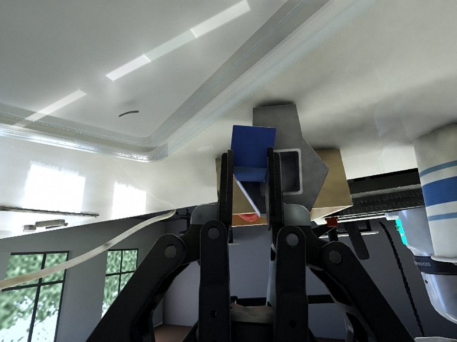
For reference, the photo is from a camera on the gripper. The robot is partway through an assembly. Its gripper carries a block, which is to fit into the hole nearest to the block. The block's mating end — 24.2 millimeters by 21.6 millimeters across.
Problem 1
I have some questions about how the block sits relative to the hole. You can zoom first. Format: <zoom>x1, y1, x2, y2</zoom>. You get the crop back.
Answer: <zoom>150, 100, 300, 250</zoom>
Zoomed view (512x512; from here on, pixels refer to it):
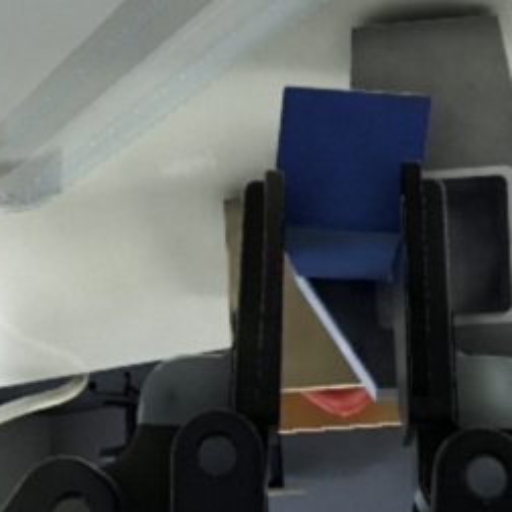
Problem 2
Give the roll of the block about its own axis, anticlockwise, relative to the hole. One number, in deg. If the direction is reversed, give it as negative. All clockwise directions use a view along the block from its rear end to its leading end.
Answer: -6
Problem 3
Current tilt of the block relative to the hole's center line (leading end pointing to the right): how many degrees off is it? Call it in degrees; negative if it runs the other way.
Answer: -1
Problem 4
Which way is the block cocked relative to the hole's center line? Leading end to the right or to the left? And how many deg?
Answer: left, 1°
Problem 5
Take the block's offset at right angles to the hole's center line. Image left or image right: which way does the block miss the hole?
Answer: Image left
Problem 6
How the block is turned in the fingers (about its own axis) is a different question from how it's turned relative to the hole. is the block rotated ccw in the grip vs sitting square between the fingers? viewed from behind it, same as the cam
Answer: no
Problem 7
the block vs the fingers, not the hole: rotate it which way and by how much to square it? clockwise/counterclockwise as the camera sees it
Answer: counterclockwise, 2°
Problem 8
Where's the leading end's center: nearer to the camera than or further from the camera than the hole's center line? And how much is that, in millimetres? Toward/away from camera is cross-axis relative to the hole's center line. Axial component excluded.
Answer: further, 1.9 mm
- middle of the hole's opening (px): [447, 245]
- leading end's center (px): [350, 220]
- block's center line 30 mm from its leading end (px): [350, 152]
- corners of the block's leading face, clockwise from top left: [301, 160], [406, 164], [402, 284], [292, 278]
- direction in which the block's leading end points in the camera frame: [0.10, 0.32, 0.94]
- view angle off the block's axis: 20°
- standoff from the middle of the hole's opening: 2.5 mm
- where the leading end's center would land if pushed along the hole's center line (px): [351, 224]
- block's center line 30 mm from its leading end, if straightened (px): [347, 153]
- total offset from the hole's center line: 18.6 mm
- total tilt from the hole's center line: 1°
